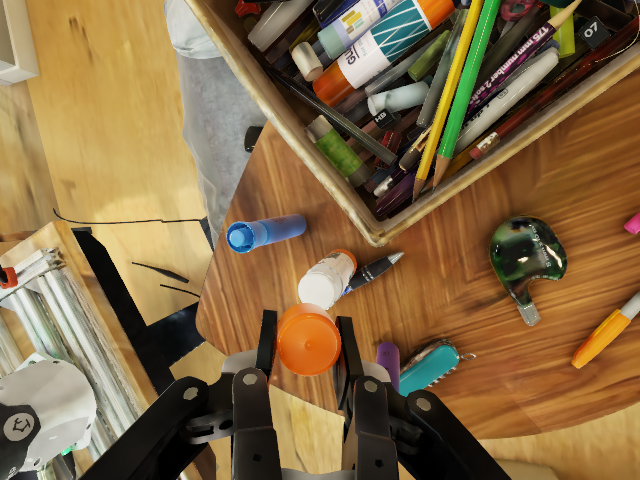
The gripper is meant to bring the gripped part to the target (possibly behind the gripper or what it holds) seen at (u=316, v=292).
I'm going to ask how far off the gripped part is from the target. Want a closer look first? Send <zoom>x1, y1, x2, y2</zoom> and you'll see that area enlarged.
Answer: <zoom>240, 250, 390, 400</zoom>
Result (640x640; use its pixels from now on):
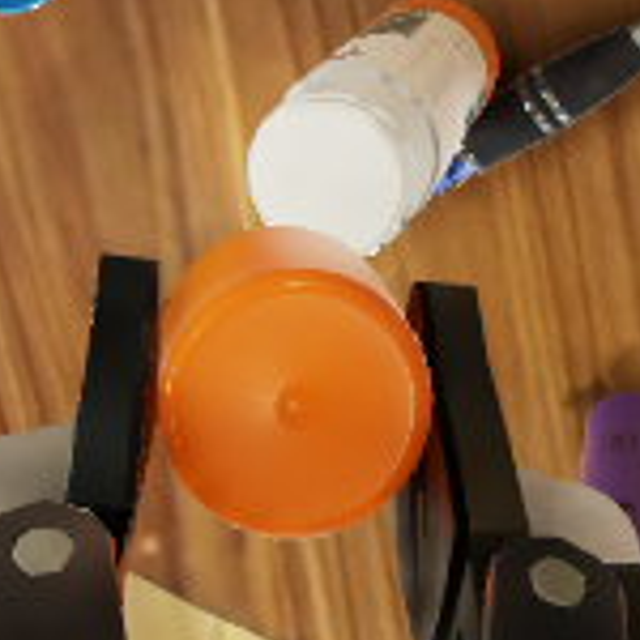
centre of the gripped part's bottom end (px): (280, 342)
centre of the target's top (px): (325, 182)
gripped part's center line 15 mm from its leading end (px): (293, 379)
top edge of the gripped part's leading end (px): (278, 222)
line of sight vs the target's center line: 19°
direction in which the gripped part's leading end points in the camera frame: [-0.14, 0.00, 0.99]
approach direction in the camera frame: [0.20, -0.11, 0.97]
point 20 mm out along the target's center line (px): (292, 223)
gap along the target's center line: 37.4 mm
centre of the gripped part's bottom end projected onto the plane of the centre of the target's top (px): (344, 244)
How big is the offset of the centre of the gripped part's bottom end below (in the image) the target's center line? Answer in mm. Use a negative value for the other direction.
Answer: +8.8
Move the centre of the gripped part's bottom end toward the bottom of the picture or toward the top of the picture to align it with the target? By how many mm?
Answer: 8.8 mm up
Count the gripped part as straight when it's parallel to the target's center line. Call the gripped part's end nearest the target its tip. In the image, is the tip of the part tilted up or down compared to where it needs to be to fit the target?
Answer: down
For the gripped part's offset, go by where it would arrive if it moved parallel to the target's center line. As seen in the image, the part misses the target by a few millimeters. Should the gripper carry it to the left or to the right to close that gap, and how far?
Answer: To the left, 2.6 mm
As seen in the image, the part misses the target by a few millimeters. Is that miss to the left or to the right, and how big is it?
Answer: To the right, 2.6 mm
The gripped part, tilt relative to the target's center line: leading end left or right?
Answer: left
